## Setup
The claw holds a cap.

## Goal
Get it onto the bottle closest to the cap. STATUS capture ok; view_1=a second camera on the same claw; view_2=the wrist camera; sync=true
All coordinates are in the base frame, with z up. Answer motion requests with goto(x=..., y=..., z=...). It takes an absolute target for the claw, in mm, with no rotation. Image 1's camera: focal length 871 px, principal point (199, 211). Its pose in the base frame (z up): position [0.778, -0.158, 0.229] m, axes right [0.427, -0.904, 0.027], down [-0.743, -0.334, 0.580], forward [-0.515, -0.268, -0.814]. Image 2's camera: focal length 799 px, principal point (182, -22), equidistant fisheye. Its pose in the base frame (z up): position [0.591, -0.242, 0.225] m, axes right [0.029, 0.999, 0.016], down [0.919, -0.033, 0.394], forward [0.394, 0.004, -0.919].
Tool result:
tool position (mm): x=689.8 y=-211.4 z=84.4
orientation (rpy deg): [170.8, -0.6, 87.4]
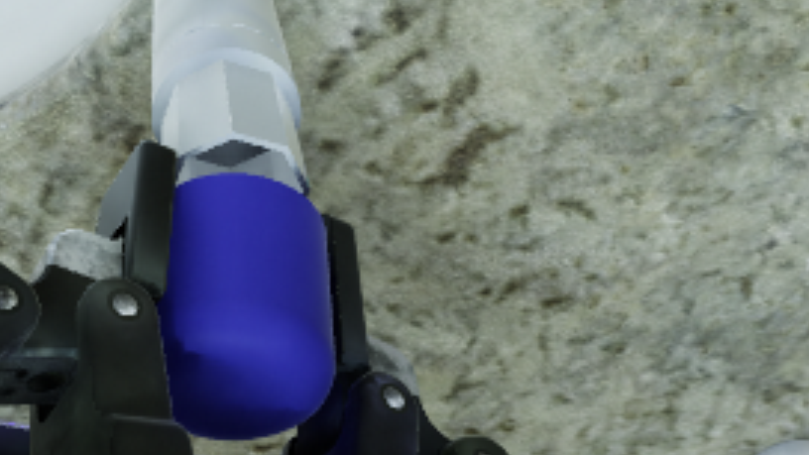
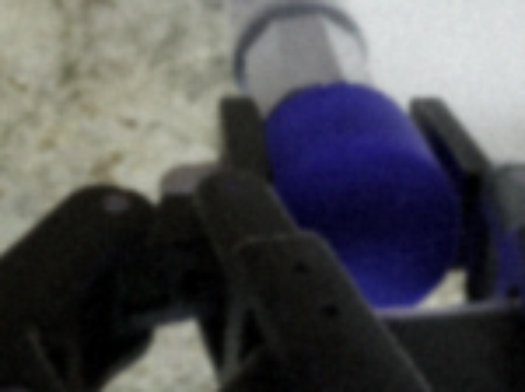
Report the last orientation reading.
[170.8, -0.6, 87.4]

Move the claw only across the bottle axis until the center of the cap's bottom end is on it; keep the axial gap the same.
goto(x=692.1, y=-212.0, z=84.4)
